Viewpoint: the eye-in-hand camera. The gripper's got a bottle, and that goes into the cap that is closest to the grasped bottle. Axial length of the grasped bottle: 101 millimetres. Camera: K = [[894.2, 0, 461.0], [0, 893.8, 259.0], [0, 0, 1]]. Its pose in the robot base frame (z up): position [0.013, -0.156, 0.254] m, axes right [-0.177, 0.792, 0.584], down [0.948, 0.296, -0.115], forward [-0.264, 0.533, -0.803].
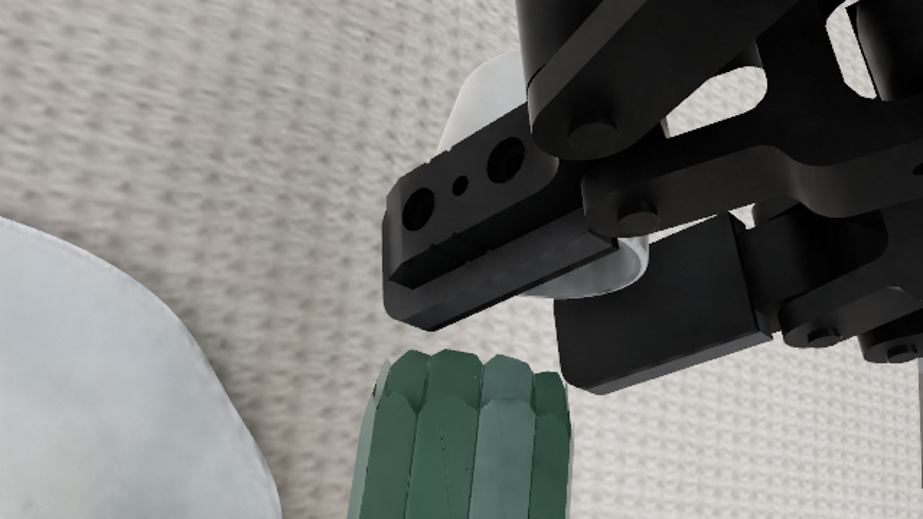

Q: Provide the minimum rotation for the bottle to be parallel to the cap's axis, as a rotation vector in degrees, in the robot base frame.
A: [0, 1, 1]
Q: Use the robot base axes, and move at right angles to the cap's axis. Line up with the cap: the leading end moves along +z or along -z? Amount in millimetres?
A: 2.8 mm +z
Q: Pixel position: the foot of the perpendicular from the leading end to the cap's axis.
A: [520, 384]
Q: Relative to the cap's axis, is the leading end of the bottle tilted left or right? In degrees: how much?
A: 0.2 degrees right
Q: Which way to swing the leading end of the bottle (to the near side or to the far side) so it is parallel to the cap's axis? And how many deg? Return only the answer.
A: 1.6 degrees to the near side
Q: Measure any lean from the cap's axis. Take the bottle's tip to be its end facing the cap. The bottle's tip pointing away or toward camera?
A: away
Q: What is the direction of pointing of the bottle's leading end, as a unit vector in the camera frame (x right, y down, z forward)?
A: [0.11, -0.92, 0.38]
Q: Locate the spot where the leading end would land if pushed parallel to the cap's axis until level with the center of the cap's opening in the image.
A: [487, 252]
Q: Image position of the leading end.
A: [474, 376]
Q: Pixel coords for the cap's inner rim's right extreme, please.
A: [633, 270]
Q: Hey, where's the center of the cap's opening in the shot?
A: [531, 261]
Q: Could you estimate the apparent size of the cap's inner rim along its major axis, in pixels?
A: 204
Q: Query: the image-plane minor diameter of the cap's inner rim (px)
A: 73
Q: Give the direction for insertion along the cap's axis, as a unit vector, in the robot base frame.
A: [-0.99, 0.00, -0.12]
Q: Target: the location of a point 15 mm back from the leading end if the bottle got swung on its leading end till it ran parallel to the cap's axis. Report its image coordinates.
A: [464, 471]
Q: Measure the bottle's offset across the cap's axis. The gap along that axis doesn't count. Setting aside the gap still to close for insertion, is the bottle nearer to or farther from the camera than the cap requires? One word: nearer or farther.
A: nearer
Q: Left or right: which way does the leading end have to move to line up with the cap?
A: right
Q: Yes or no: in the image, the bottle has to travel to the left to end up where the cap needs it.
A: No
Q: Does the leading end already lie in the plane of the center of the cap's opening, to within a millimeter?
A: no
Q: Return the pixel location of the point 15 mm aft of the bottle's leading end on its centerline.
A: [464, 470]
